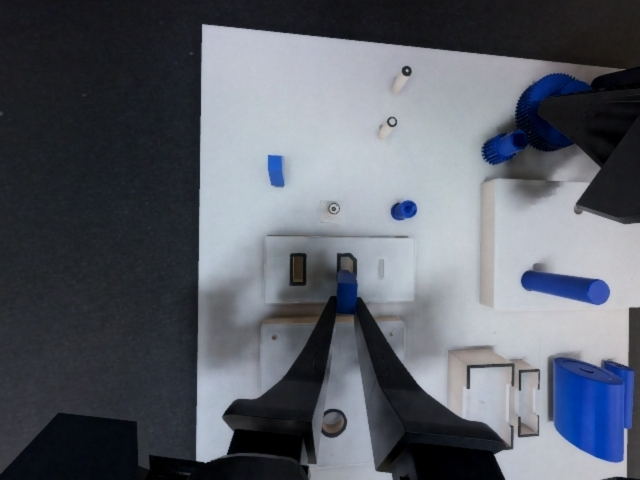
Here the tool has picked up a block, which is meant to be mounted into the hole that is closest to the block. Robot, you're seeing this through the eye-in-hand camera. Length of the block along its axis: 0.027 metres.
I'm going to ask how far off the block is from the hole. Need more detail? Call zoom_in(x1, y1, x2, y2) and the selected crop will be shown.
zoom_in(290, 240, 390, 340)
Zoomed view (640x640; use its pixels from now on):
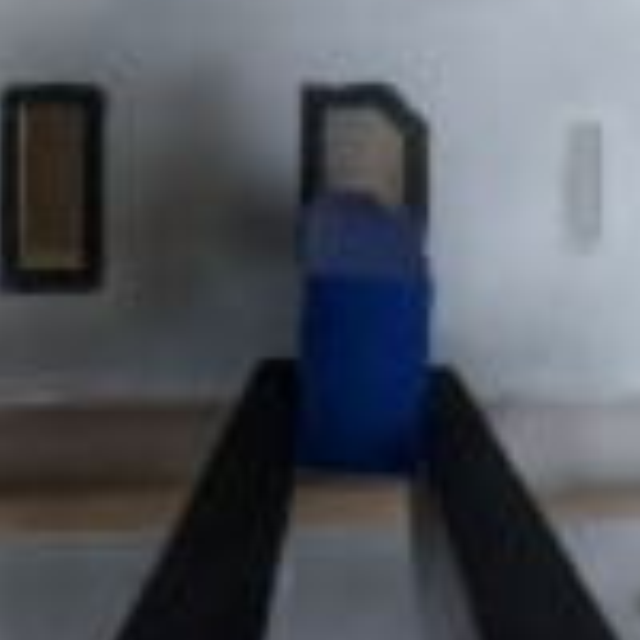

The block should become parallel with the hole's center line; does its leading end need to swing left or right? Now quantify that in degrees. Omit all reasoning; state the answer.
Left, 9°

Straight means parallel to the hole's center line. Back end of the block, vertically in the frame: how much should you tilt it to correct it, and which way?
13°, up

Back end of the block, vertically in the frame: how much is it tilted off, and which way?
13°, down

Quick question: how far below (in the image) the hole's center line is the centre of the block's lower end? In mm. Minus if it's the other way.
8.2

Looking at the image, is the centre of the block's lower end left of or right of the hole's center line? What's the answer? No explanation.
Left

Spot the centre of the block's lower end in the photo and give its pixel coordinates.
x=349, y=258

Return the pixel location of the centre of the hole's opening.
x=363, y=183

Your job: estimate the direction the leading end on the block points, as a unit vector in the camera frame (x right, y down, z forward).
[0.08, -0.23, 0.97]

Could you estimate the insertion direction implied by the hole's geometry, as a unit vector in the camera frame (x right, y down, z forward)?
[-0.09, 0.00, 1.00]

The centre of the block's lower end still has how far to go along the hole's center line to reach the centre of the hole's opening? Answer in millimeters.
Can't tell exactly from this far: roughly 0 to 6 mm. A closer look would help.

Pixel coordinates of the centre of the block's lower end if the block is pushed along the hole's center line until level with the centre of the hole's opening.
x=344, y=252
